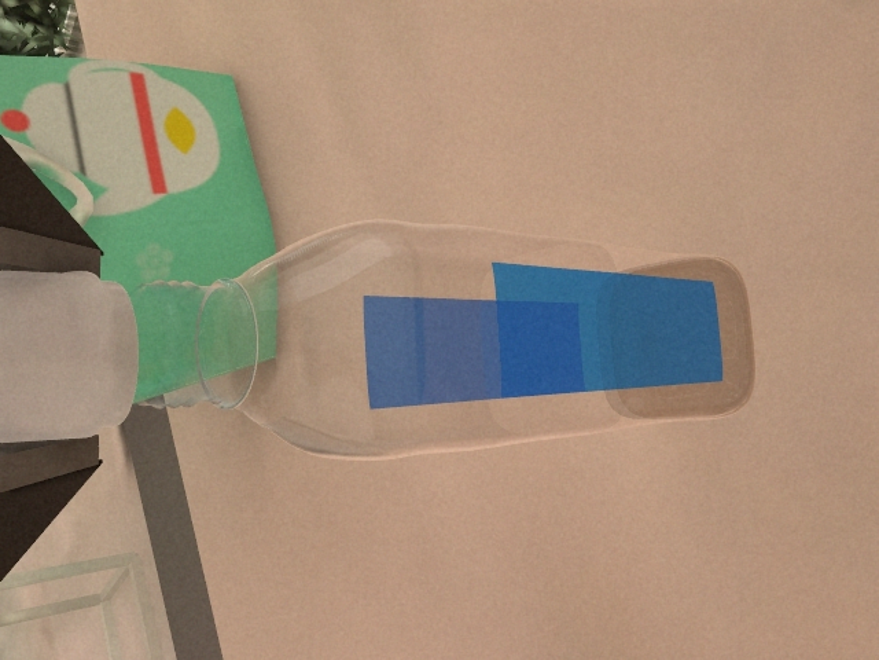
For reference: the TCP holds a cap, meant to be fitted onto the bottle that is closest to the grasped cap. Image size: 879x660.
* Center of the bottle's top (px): (151, 344)
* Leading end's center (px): (114, 353)
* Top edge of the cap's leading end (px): (113, 281)
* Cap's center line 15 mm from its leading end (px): (31, 355)
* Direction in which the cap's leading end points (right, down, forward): [0.76, 0.00, 0.65]

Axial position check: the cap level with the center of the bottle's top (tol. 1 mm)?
No
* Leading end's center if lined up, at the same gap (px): (113, 344)
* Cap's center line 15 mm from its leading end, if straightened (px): (31, 355)
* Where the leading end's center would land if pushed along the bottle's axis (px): (152, 353)

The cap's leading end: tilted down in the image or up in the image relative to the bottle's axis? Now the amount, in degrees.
0°

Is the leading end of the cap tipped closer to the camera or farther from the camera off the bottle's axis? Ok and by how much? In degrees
0°

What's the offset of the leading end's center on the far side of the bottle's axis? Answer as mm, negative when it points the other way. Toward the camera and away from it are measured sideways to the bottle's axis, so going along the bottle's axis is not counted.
-0.4
